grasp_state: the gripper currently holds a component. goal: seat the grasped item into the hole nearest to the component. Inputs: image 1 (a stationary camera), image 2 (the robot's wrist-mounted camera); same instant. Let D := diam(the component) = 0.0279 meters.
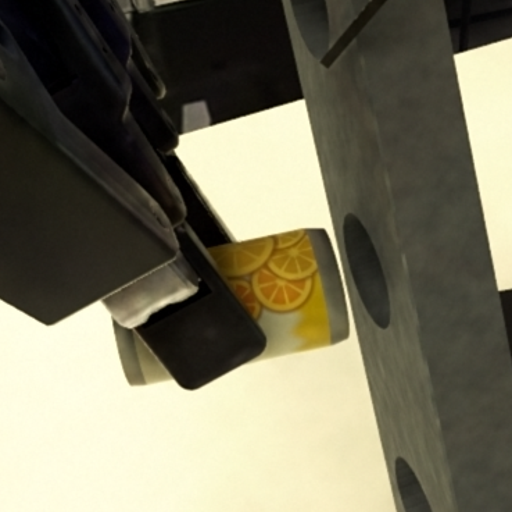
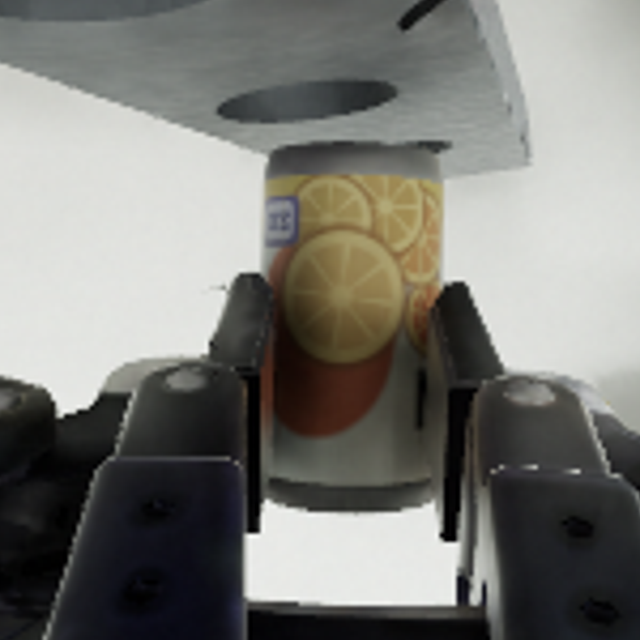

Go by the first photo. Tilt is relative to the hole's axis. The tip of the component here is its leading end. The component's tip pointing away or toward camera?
toward
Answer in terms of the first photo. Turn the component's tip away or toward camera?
away
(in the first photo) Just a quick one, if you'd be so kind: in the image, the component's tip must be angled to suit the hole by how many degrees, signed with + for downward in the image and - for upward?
-5°
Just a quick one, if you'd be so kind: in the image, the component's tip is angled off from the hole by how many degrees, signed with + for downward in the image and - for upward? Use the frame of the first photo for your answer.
+5°
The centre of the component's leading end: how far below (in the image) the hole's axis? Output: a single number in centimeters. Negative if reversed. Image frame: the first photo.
0.07
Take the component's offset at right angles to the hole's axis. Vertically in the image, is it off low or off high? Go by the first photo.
Low
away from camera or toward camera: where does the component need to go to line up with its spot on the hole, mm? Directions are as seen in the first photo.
away from camera, 6.9 mm
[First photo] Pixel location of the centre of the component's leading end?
[335, 282]
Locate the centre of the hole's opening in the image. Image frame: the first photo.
[365, 270]
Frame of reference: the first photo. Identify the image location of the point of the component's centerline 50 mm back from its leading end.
[124, 326]
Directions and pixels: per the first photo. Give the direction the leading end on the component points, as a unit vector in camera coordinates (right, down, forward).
[0.98, -0.20, 0.03]
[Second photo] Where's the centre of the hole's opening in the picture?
[307, 103]
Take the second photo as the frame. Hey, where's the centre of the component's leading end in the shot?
[353, 155]
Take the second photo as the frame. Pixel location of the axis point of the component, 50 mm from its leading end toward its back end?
[347, 487]
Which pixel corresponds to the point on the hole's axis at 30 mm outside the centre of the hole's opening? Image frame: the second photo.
[329, 293]
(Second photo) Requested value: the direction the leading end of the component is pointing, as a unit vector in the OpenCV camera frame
[0.02, -1.00, 0.05]
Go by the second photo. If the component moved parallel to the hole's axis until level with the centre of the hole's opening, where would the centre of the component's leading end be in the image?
[346, 94]
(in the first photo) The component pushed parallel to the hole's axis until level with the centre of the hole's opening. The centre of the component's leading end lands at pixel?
[373, 271]
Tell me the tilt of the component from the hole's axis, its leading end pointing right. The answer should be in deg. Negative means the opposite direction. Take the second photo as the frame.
8
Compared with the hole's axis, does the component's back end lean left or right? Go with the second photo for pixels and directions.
left
